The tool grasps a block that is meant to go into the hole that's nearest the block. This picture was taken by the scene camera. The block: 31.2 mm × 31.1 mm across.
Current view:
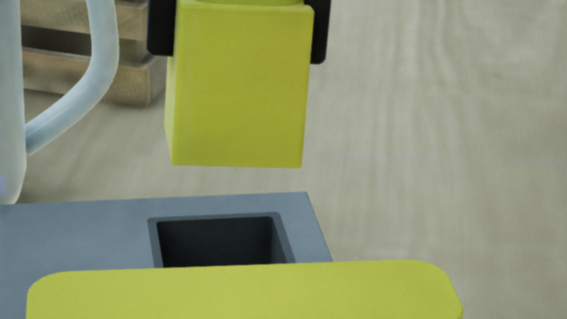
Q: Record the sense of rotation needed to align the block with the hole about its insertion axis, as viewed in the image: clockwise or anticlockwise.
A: anticlockwise

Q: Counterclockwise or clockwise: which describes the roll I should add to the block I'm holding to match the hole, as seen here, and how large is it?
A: Counterclockwise, 1.6°.

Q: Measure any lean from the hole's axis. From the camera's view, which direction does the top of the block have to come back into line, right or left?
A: Left

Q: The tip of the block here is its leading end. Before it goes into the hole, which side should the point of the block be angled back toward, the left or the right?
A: It should be angled back toward the right.

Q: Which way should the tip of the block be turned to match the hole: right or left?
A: Right

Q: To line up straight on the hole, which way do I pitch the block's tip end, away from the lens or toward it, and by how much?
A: Away from the lens, 7.7°

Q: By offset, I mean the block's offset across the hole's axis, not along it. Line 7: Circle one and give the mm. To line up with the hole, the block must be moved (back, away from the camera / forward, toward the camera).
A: Back, away from the camera, 12 mm

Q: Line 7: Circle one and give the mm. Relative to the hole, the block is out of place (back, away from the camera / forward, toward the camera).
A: Forward, toward the camera, 12 mm

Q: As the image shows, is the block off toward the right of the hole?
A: Yes
